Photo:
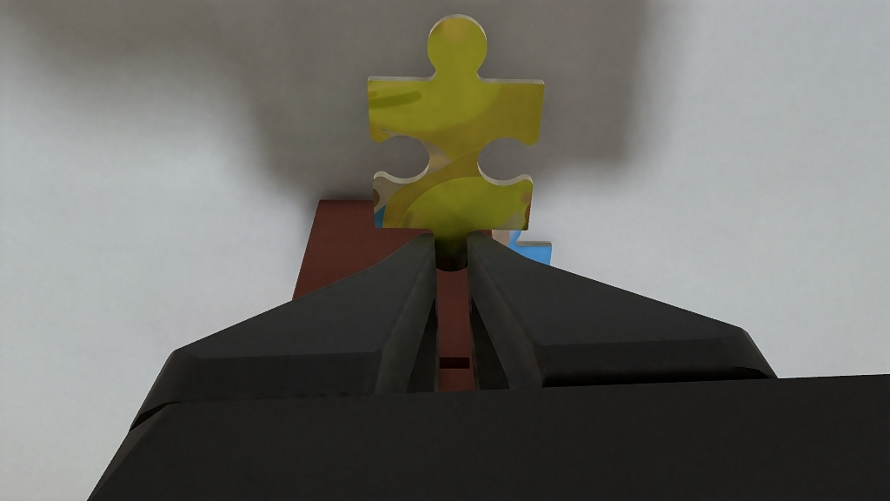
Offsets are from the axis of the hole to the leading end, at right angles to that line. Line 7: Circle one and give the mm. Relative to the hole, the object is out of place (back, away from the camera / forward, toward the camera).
Back, away from the camera, 7 mm
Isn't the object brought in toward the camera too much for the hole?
No
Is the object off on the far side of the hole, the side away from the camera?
Yes
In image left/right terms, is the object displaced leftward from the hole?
No
